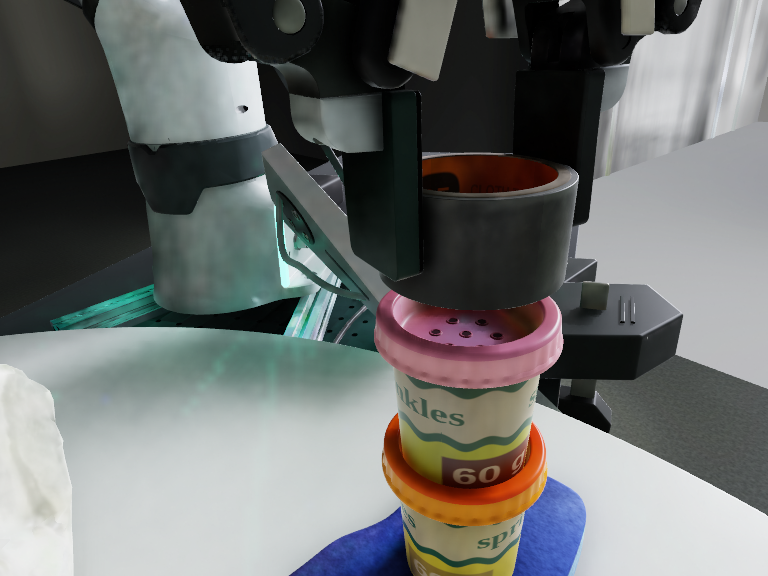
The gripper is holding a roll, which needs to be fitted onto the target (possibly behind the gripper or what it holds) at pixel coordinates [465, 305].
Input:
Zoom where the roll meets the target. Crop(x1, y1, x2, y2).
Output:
crop(290, 120, 700, 530)
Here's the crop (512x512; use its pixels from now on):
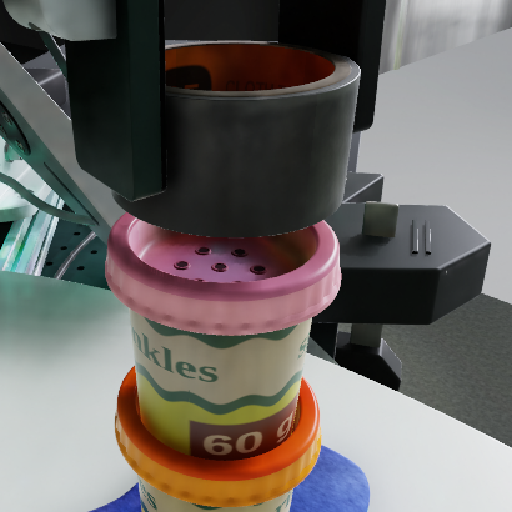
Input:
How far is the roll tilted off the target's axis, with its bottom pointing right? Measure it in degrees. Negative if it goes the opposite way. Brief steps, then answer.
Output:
Bottom at (224, 187)
20 mm back along its center line: (227, 92)
If it were straight, that would be at (225, 91)
The difference has a component of 2.5 px right
At about 5.25 px/mm, that's 2.5 / 5.25 = 0.5 mm
Its top leans asin(0.5 / 20) = 1° that way, so its bottom points left
Answer: -1
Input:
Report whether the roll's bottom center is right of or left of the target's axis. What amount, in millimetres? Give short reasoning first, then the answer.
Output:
Bottom at (224, 187), target at (219, 231)
Gap along the axis ≈ 12.0 mm
Pushed straight on, it lands at (223, 238)
Its miss has a component of 4.2 px right
Scale that way ≈ 4.68 px/mm
Offset = 4.2 / 4.68 = 0.9 mm
Answer: Right, 0.9 mm
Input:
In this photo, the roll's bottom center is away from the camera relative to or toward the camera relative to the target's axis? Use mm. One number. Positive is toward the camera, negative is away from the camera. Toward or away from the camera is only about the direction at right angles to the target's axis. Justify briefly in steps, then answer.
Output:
Bottom at (224, 187), target at (219, 231)
Gap along the axis ≈ 12.0 mm
Pushed straight on, it lands at (223, 238)
Its miss has a component of 7.5 px toward the camera
Scale that way ≈ 2.12 px/mm
Offset = 7.5 / 2.12 = 3.5 mm
Answer: 3.5
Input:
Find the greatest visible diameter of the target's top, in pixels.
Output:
230 px
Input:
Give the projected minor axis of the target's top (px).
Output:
105 px
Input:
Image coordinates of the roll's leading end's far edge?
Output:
(224, 147)
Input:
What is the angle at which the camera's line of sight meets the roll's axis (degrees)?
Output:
66 degrees
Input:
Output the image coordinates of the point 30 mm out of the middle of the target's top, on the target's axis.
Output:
(220, 97)
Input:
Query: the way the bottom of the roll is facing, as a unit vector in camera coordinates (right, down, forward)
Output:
[0.04, 0.90, 0.44]
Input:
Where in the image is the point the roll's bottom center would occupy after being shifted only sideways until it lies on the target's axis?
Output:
(219, 180)
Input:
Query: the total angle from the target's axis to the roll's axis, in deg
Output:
2 degrees
